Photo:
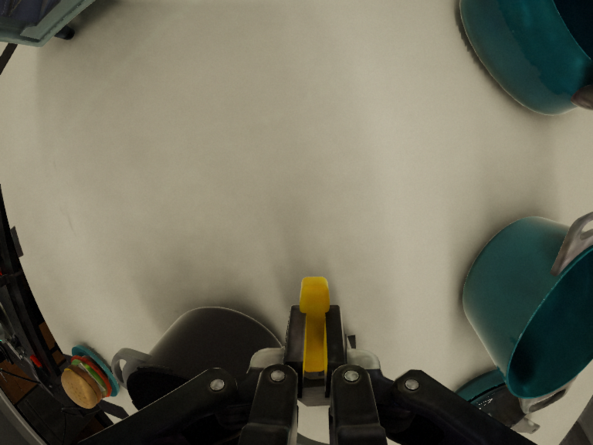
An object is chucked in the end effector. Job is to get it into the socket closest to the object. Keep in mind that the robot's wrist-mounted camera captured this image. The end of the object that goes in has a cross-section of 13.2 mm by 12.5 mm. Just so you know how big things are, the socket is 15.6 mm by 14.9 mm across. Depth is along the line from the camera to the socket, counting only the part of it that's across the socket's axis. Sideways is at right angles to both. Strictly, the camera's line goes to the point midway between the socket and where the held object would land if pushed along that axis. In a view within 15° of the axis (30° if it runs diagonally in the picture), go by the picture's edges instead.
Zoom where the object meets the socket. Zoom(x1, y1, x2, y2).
zoom(230, 290, 350, 410)
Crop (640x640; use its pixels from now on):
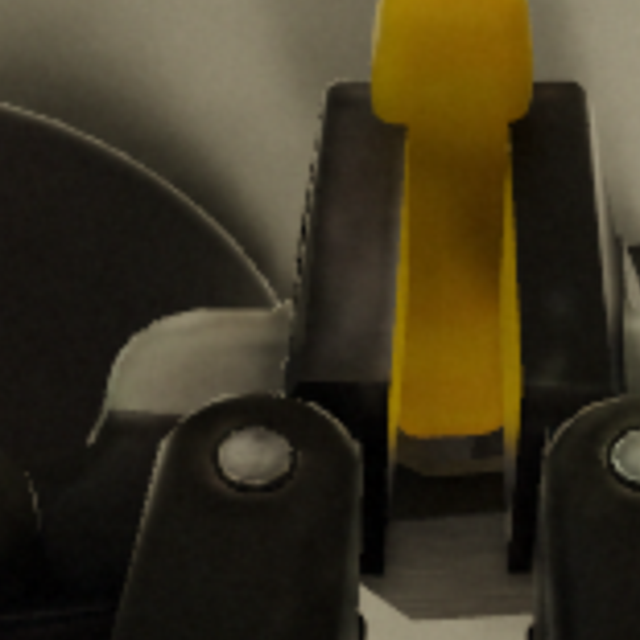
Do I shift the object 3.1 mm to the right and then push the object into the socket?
Not yet. Swing the object's back end 22° to the left and 10° toward the viewer, pivoting on its leading end. Twist it 4° clockwise, as seen from its back end. Then make that move, and guide it straight in.
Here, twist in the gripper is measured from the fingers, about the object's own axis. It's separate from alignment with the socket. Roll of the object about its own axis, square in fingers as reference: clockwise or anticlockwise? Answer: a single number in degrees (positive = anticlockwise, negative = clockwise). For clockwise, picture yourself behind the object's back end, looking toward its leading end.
2
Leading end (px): (448, 406)
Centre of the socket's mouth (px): (475, 391)
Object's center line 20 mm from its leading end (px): (449, 267)
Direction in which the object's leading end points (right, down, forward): [0.03, 0.95, 0.32]
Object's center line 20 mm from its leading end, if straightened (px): (391, 331)
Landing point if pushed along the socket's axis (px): (452, 411)
